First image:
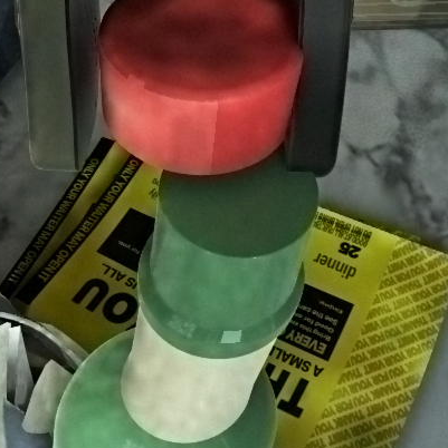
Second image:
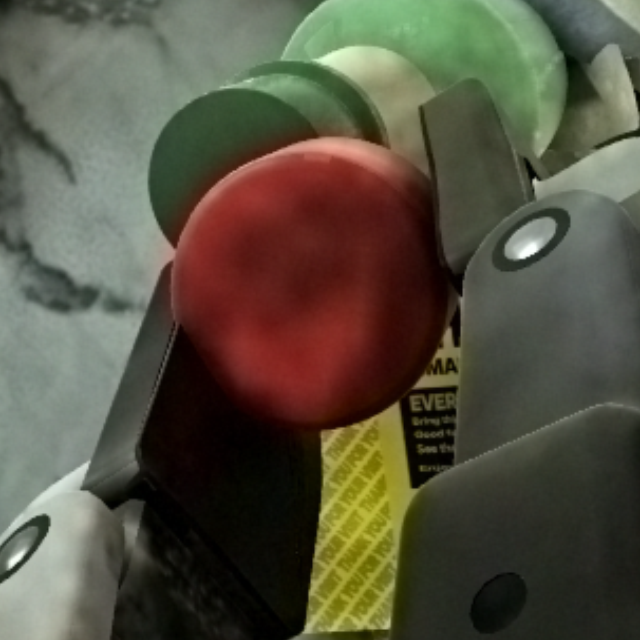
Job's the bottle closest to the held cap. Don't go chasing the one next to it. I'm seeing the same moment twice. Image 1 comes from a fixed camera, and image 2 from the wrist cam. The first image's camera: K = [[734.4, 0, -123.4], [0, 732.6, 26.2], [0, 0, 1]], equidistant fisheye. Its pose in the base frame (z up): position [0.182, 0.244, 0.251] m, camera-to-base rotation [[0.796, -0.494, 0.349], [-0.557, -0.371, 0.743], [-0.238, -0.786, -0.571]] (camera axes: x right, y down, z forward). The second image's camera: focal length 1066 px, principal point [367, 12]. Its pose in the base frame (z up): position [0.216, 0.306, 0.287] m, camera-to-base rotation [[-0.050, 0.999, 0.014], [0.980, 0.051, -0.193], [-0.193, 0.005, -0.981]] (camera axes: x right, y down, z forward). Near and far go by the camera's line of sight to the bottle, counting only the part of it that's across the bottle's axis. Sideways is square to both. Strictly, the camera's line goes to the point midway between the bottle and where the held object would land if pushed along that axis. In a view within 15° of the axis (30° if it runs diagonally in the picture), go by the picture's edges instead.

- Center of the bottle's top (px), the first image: [240, 188]
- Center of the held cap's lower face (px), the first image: [198, 102]
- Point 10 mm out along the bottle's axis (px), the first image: [249, 132]
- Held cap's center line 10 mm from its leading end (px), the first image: [201, 44]
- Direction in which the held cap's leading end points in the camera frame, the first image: [0.24, 0.78, 0.57]
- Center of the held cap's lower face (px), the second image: [336, 261]
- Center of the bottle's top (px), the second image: [238, 185]
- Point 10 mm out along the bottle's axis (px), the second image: [206, 201]
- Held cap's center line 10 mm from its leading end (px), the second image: [312, 286]
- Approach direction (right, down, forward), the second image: [0.19, 0.00, 0.98]
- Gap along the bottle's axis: 3 mm
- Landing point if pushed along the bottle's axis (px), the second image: [342, 255]
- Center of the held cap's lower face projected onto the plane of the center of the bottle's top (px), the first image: [197, 117]
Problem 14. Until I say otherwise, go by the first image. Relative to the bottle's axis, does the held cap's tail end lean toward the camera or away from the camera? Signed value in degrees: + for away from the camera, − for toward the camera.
0
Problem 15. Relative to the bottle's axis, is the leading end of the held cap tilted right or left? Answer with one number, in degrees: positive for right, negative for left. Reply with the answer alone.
0
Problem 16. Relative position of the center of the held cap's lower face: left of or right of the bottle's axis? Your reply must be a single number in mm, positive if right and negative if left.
-7
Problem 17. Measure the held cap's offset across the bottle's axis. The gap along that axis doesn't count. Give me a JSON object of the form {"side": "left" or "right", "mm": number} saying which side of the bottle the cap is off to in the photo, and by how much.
{"side": "left", "mm": 7}
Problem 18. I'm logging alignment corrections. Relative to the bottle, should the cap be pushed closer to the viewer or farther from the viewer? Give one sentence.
It should be pushed closer to the viewer.
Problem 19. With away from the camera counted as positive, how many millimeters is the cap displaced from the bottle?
12 mm
